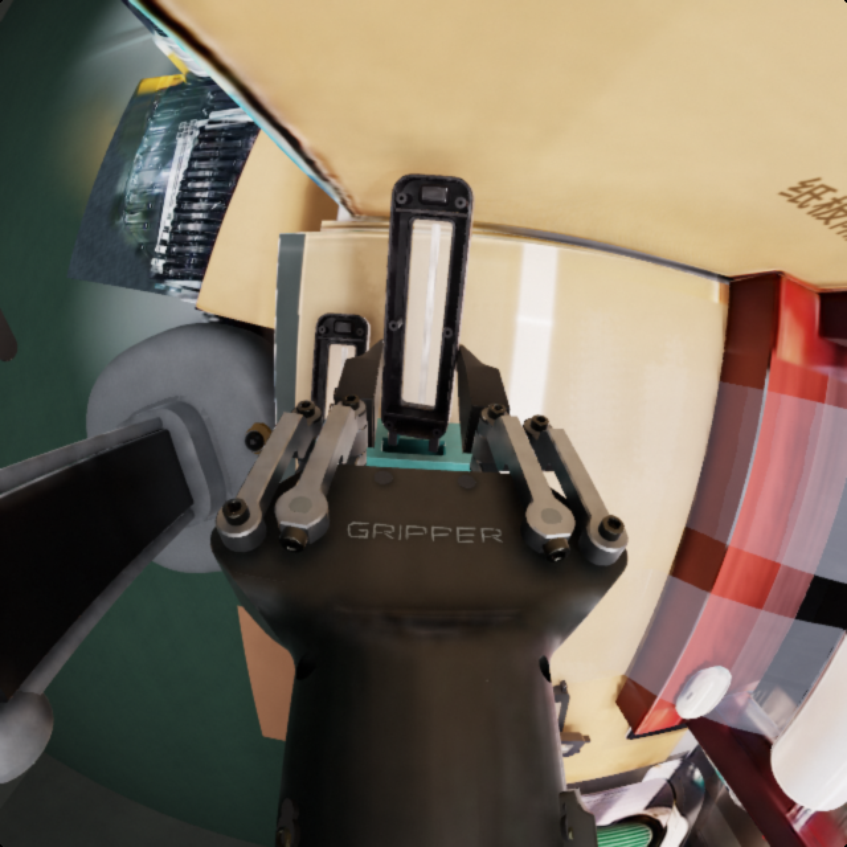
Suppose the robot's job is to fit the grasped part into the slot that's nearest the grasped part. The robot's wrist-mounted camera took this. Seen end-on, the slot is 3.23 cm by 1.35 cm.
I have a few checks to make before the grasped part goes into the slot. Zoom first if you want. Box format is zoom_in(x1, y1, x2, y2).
zoom_in(180, 150, 560, 530)
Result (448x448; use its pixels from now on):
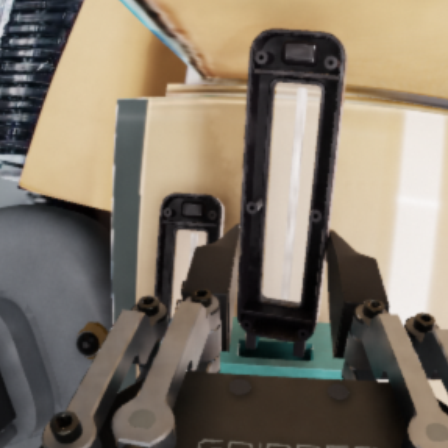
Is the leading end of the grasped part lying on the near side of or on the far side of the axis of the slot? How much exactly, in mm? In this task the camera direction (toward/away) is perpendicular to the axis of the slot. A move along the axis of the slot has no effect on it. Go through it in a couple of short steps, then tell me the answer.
Leading end at (275, 348), slot at (275, 350)
Gap along the axis ≈ 4.5 mm
Pushed straight in, it lands at (275, 357)
Its miss has a component of 6.9 px to the near side
Scale that way ≈ 1.32 px/mm
Offset = 6.9 / 1.32 = 5.2 mm
Answer: near side, 5.2 mm
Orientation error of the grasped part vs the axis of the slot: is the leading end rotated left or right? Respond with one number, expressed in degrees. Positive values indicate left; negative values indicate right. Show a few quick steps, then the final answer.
Leading end at (275, 348)
50 mm back along its center line: (284, 233)
If it were straight, that would be at (284, 233)
The difference has a component of 0.3 px right
At about 2.74 px/mm, that's 0.3 / 2.74 = 0.1 mm
Its back end leans asin(0.1 / 50) = 0° that way
Answer: 0
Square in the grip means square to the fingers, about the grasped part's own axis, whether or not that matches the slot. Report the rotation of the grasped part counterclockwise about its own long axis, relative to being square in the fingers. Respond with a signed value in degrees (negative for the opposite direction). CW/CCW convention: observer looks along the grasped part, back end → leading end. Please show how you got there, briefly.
Across its leading end, its midline runs from (247, 343) to (304, 352)
Square in the fingers, that would run from (246, 346) to (305, 349)
So it's rolled about 12° clockwise
Answer: -12
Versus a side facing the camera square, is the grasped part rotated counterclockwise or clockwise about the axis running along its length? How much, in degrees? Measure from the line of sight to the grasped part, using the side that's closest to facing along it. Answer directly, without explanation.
clockwise, 9°
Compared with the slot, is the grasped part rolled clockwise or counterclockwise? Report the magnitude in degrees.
clockwise, 11°
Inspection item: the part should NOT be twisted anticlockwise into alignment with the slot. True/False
False
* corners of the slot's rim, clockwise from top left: (239, 339), (312, 344), (313, 361), (236, 356)
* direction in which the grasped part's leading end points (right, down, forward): [-0.08, 0.86, 0.50]
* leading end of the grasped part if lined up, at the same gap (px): (276, 341)
